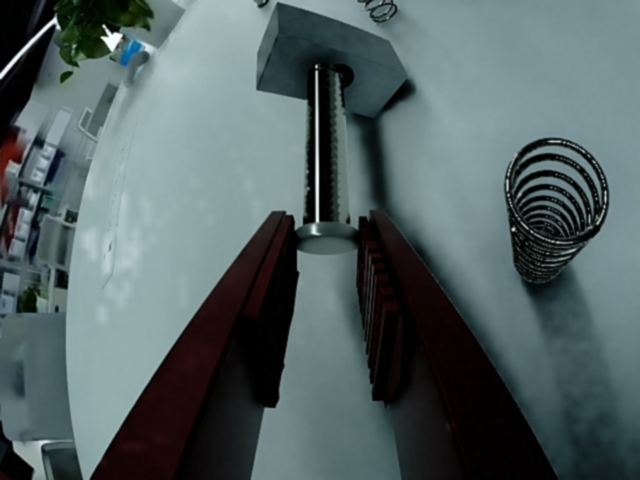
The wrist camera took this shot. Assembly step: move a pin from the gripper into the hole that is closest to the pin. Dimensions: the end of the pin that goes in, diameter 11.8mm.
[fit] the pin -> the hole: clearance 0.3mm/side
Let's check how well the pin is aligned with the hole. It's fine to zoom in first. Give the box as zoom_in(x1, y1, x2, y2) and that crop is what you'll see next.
zoom_in(260, 20, 440, 200)
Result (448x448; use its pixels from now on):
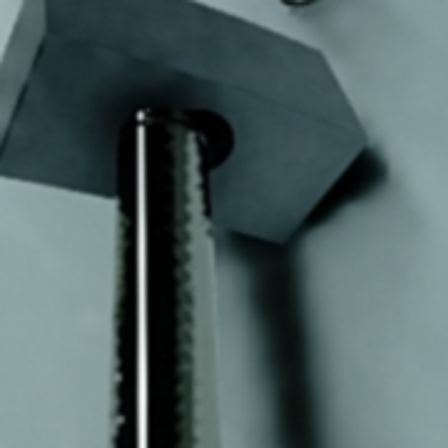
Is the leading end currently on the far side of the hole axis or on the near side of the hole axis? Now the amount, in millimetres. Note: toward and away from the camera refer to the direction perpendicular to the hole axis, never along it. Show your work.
Leading end at [162, 139], hole at [191, 143]
Gap along the axis ≈ 2.5 mm
Pushed straight in, it lands at [159, 128]
Its miss has a component of 21.9 px to the near side
Scale that way ≈ 5.43 px/mm
Offset = 21.9 / 5.43 = 4.0 mm
So: near side, 4.0 mm
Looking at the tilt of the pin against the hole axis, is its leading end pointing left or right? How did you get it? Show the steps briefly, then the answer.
Leading end at [162, 139]
30 mm back along its center line: [164, 312]
If it were straight, that would be at [197, 300]
The difference has a component of 36.1 px left
At about 8.95 px/mm, that's 36.1 / 8.95 = 4.0 mm
Its rear end leans asin(4.0 / 30) = 8° that way, so its leading end points right
So: right
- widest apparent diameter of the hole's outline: 88 px
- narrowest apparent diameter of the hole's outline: 65 px
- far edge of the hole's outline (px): [198, 174]
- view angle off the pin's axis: 41°
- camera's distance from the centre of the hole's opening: 11.0 cm
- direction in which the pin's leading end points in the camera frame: [0.00, -0.95, 0.30]
